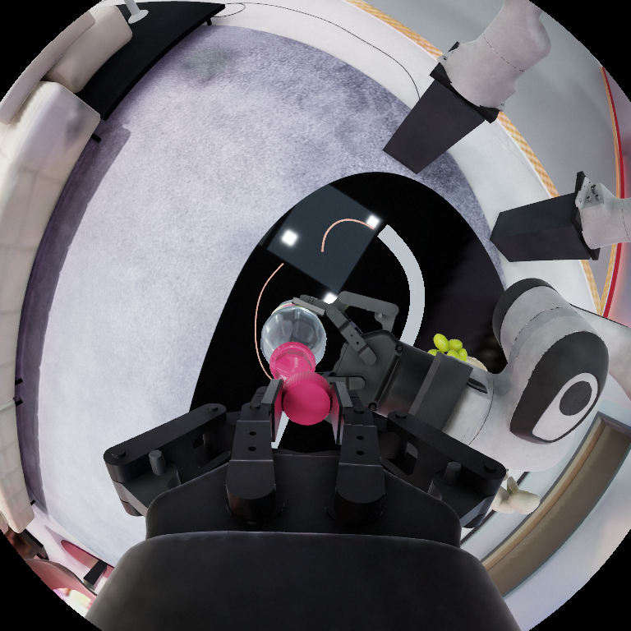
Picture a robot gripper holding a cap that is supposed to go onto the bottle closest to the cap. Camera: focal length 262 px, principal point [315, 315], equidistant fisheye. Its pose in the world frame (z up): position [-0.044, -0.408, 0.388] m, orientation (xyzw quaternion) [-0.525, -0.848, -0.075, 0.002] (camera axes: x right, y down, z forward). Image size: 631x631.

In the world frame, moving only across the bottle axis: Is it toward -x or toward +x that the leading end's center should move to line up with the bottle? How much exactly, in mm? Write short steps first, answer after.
Move to the right ≈ -8.2 mm, along [-0.49, 0.87, 0.00]
Move away from the viewer ≈ -13.5 mm, along [0.87, 0.49, 0.00]
x: -8.2 × -0.49 + -13.5 × 0.87 = -7.7 mm
Answer: -x, 7.7 mm

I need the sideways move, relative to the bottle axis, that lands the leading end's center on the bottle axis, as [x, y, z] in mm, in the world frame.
[-7.8, -13.7, 0.0]

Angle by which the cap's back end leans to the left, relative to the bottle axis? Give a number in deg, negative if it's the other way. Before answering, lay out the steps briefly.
Leading end at [307, 393]
10 mm back along its center line: [306, 400]
If it were straight, that would be at [308, 400]
The difference has a component of 1.1 px to the left
At about 1.69 px/mm, that's 1.1 / 1.69 = 0.7 mm
Its back end leans asin(0.7 / 10) = 4° that way, so its leading end points to the right
Answer: 4

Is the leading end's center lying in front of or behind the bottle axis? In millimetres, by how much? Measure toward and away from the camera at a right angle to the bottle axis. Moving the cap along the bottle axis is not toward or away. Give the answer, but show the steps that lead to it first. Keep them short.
Leading end at [307, 393], bottle at [292, 372]
Gap along the axis ≈ 3.9 mm
Pushed straight on, it lands at [306, 391]
Its miss has a component of 19.7 px away from the viewer
Scale that way ≈ 1.46 px/mm
Offset = 19.7 / 1.46 = 13.5 mm
Answer: behind, 13.5 mm

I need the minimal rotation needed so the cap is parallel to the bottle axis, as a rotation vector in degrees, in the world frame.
[-4, -1, 0]

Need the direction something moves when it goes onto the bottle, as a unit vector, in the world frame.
[0.00, 0.00, -1.00]

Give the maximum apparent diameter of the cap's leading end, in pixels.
48 px

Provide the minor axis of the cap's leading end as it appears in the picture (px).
44 px

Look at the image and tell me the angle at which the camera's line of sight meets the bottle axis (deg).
20 deg
